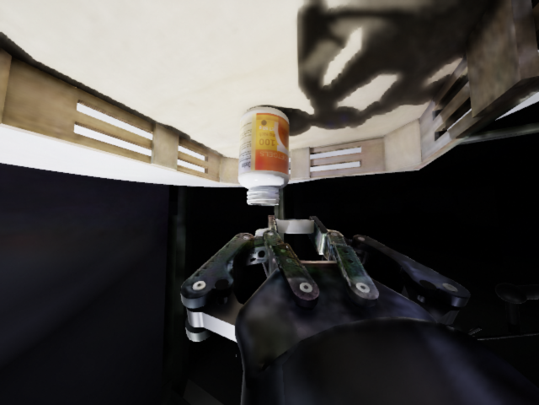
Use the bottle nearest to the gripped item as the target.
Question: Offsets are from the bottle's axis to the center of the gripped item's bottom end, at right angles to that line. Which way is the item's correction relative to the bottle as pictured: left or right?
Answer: Left

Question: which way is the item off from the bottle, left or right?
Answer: right

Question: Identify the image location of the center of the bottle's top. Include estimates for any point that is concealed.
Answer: (263, 204)

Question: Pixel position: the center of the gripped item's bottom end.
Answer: (293, 219)

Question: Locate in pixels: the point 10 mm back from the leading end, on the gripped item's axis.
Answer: (293, 229)

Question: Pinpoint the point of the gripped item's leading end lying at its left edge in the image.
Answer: (273, 219)

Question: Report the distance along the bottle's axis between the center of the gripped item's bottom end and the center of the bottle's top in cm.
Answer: 1.6 cm

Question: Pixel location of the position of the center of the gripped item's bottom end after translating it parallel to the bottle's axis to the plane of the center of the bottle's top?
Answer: (293, 203)

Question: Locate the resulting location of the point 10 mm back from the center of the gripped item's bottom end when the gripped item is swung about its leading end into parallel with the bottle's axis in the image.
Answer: (293, 229)
